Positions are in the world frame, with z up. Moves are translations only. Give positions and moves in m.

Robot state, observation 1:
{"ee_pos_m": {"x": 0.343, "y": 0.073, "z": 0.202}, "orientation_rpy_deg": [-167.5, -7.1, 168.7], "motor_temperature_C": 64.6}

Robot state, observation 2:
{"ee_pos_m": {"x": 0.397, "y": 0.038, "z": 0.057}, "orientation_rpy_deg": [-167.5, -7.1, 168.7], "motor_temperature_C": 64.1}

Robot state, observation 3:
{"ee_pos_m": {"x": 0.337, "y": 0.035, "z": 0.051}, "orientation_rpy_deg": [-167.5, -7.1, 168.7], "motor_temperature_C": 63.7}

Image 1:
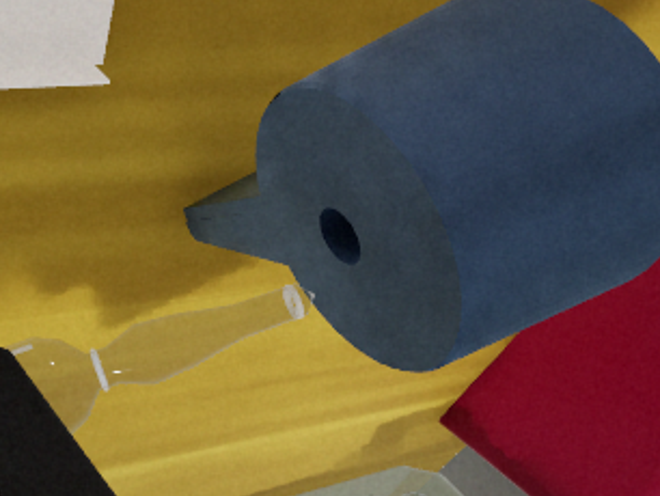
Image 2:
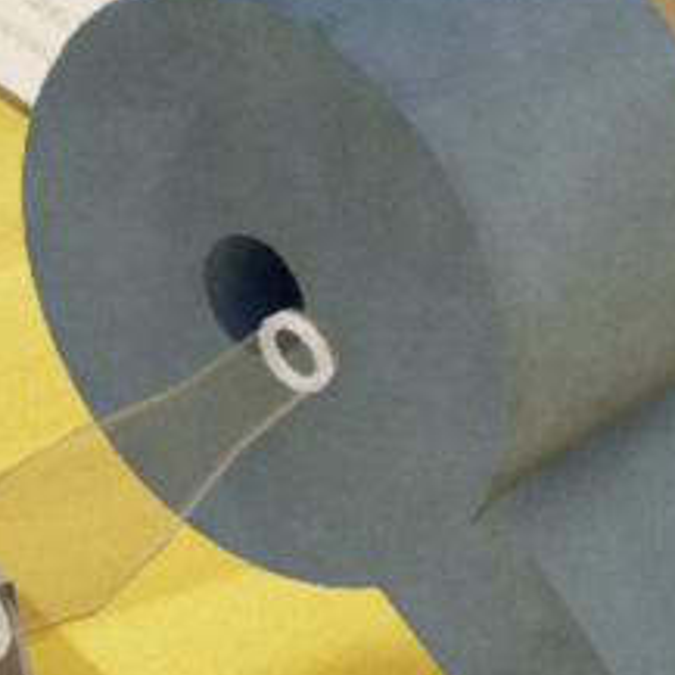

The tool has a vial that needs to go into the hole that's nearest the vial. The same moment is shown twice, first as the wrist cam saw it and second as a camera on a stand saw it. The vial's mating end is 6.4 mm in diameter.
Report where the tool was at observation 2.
{"x": 0.397, "y": 0.038, "z": 0.057}
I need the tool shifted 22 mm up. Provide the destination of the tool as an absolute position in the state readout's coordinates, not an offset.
{"x": 0.337, "y": 0.035, "z": 0.073}
